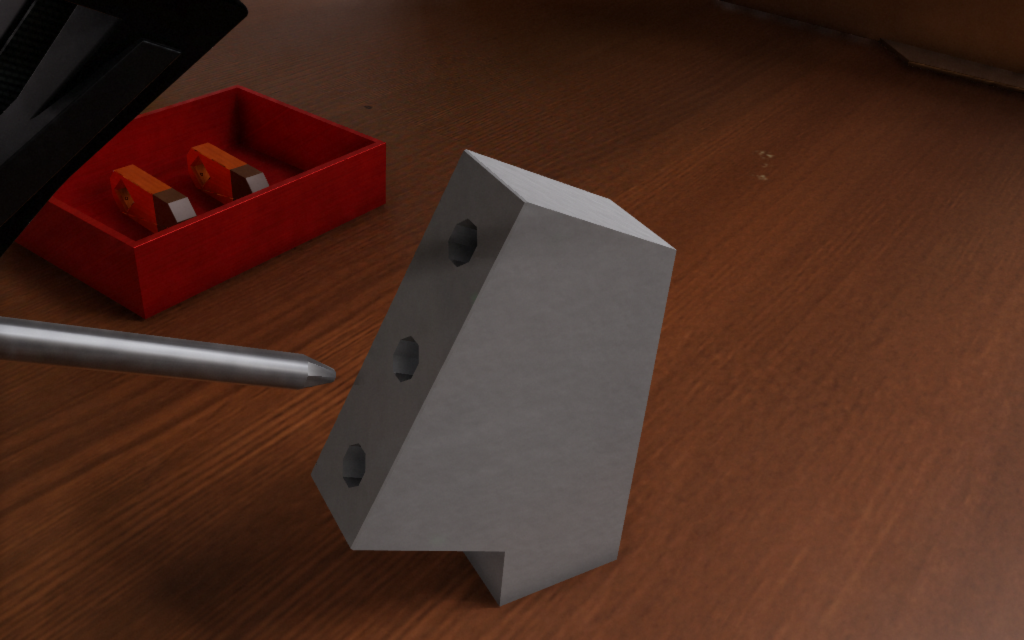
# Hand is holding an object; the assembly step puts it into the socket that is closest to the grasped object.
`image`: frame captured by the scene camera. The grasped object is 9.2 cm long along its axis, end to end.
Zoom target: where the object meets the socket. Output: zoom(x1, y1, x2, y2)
zoom(160, 210, 490, 540)
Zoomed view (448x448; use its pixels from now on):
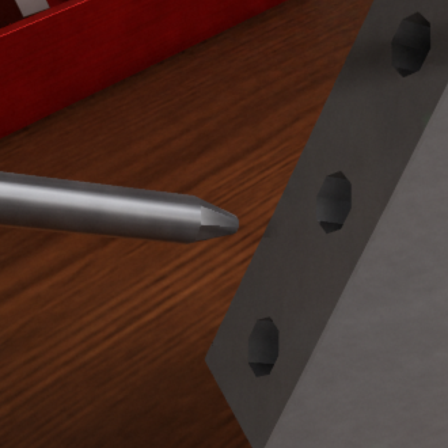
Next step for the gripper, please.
Shift the object 0.0055 m toward the top of the picture and 0.0053 m toward the viewer. Then slide it straight in.
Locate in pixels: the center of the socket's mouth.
(333, 202)
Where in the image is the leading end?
(235, 225)
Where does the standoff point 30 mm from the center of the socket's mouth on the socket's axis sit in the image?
(150, 172)
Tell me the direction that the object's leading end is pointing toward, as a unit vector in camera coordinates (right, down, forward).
[0.76, 0.13, 0.64]
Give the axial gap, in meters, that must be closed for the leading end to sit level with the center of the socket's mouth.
0.0127 m
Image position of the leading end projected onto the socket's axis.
(260, 190)
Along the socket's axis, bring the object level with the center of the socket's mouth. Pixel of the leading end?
(308, 235)
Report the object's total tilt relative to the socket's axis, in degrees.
1.5
